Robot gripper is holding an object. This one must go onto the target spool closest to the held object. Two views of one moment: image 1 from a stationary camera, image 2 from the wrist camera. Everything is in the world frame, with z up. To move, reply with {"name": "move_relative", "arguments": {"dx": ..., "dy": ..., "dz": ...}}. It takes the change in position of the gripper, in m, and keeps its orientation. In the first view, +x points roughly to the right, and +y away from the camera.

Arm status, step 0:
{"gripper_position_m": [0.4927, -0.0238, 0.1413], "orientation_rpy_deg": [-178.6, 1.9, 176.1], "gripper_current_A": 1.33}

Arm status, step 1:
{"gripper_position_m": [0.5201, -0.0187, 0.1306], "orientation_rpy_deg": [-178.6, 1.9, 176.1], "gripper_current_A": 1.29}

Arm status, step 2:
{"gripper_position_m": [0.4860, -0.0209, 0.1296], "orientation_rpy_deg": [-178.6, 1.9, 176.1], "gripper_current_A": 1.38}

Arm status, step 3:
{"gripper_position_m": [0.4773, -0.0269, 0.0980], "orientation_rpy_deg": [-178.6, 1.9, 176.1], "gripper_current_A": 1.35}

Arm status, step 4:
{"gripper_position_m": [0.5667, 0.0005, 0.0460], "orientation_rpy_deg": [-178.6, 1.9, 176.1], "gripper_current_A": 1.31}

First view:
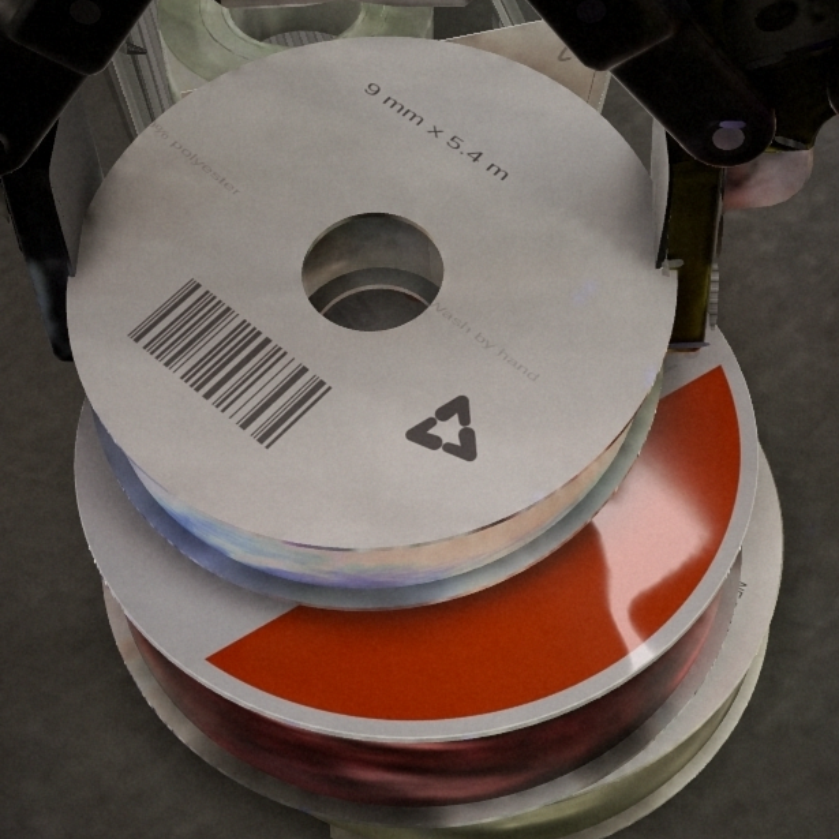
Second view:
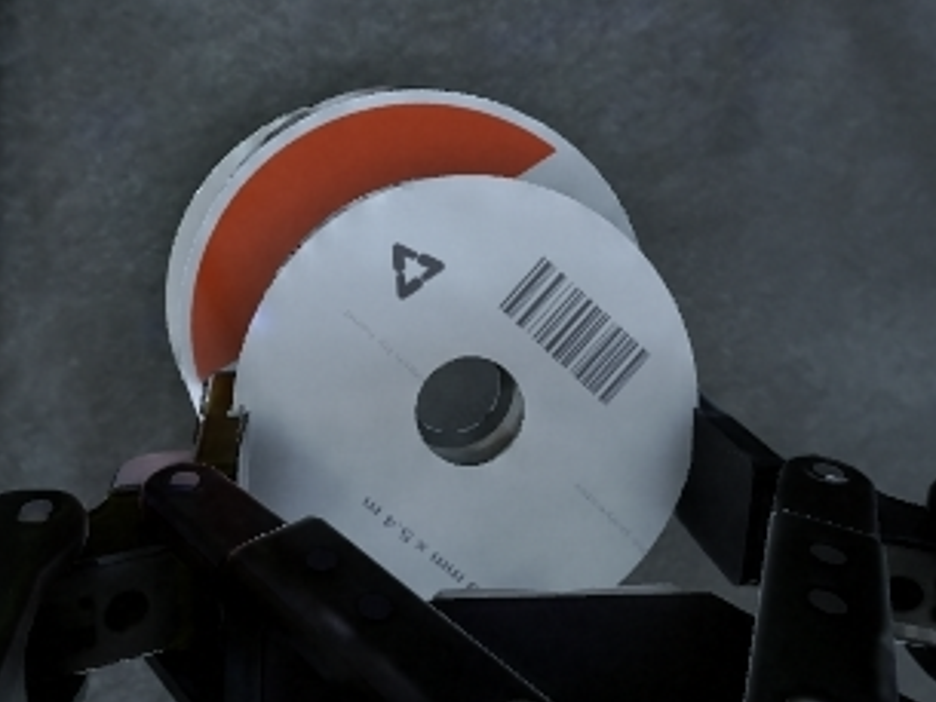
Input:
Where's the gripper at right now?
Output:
[0.5667, 0.0005, 0.0460]

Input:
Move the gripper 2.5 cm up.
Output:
{"name": "move_relative", "arguments": {"dx": 0.0000, "dy": 0.0000, "dz": 0.0250}}

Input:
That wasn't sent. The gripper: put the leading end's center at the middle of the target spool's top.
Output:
{"name": "move_relative", "arguments": {"dx": 0.0055, "dy": -0.0087, "dz": -0.0088}}
